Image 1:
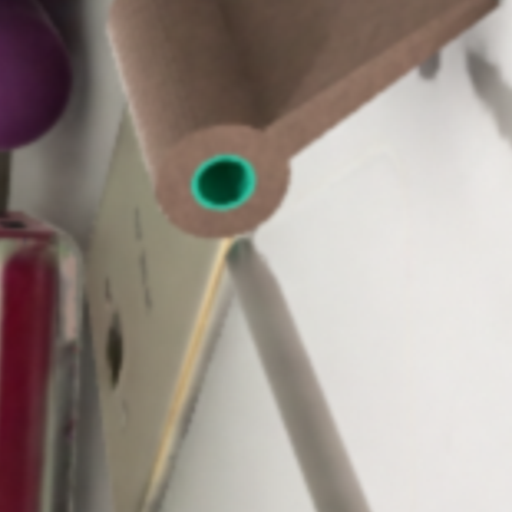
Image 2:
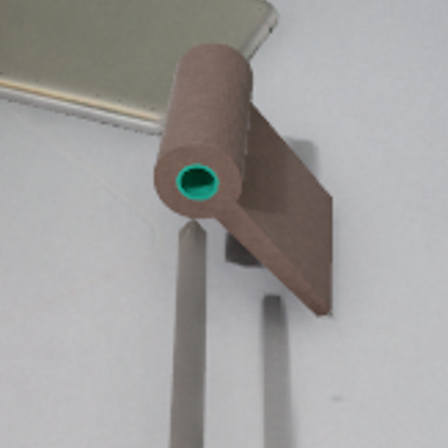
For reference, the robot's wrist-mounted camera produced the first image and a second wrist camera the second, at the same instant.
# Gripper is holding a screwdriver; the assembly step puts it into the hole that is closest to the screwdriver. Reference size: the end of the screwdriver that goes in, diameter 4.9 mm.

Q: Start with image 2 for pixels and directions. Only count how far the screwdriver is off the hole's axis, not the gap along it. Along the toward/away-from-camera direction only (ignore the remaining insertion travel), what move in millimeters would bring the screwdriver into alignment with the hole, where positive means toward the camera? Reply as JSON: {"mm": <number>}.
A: {"mm": -0.7}
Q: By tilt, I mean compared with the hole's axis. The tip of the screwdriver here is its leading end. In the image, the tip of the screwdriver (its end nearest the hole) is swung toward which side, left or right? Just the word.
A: left
